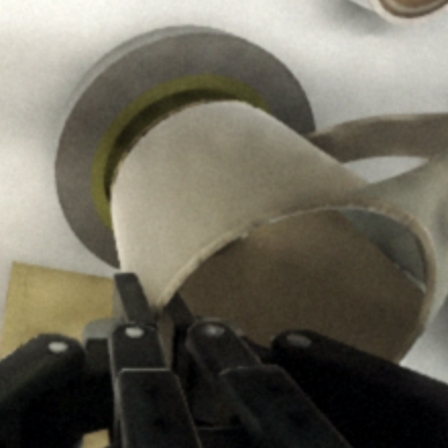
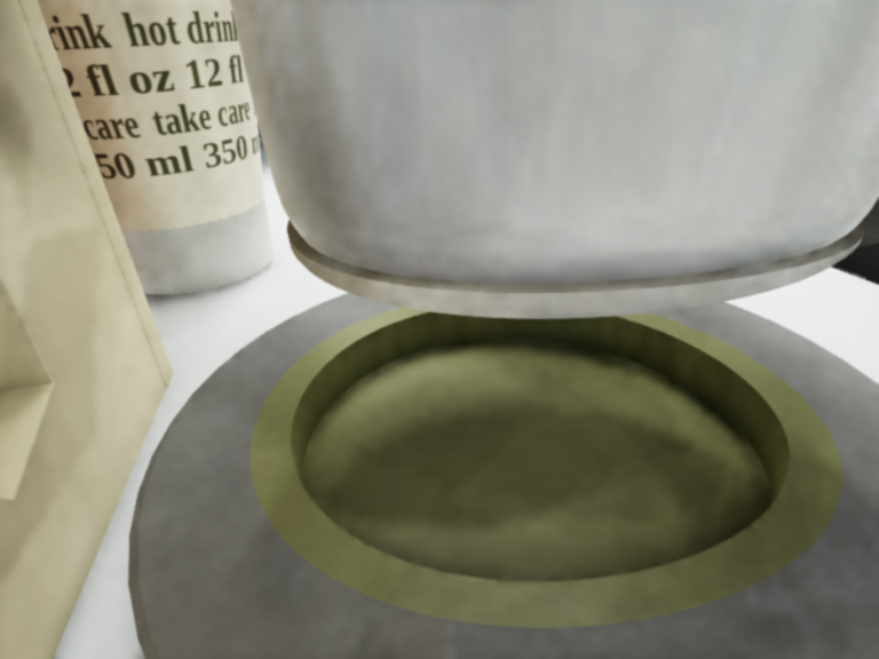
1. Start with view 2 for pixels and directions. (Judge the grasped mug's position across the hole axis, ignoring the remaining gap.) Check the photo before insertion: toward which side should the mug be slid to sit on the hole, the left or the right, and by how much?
The left, 2.7 mm
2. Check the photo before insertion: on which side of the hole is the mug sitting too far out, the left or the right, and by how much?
The right, 2.7 mm
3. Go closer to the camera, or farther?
Closer.
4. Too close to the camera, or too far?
Too far.
